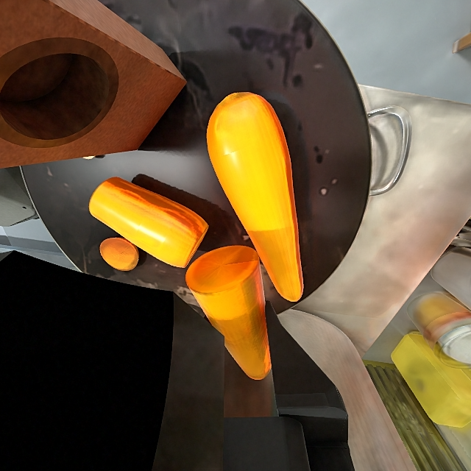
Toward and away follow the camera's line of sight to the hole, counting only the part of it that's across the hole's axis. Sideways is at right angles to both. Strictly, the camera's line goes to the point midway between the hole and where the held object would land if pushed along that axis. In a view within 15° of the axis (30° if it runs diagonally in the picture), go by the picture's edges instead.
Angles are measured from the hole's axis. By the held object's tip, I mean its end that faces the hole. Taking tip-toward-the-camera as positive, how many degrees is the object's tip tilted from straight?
16 degrees

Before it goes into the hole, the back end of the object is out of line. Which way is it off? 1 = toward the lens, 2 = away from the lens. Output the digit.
2

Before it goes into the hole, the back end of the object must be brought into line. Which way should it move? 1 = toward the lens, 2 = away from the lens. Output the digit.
1

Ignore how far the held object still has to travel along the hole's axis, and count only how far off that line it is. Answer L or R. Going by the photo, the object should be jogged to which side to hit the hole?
R

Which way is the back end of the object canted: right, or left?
It's canted left.
